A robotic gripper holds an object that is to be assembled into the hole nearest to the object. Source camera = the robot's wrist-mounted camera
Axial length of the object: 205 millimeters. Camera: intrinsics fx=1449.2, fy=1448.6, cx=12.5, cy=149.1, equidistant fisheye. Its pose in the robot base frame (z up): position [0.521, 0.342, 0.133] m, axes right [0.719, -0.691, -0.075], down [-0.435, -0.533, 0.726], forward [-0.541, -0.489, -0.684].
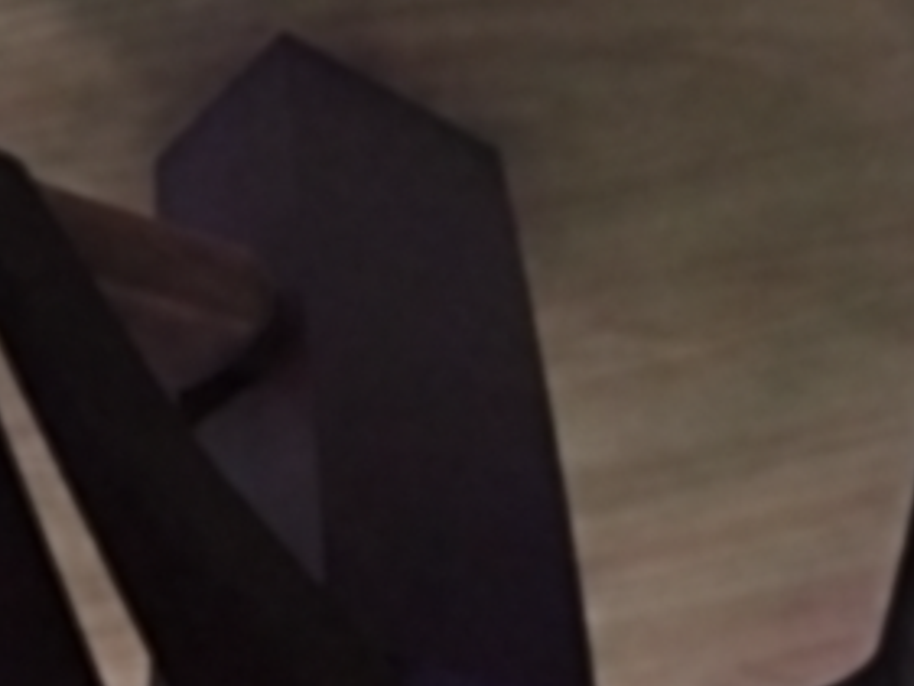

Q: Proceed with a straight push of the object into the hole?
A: No. Swing the object's rear end 5° toward the top of the picture and 4° away from the viewer, pivoting on its leading end. Move the object 4 mm toward the bottom of the picture and 3 mm away from the viewer. Then guide it straight in.

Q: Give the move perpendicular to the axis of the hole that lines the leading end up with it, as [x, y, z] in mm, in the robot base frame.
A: [-5.0, -1.4, 0.8]

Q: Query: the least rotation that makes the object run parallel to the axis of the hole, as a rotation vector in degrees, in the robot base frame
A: [-6, -2, 0]

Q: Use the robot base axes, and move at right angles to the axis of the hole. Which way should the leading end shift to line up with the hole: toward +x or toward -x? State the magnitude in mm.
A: -x, 5 mm
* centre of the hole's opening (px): (223, 361)
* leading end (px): (240, 327)
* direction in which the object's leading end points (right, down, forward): [0.87, 0.31, 0.39]
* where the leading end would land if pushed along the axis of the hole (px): (252, 332)
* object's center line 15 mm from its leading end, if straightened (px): (123, 277)
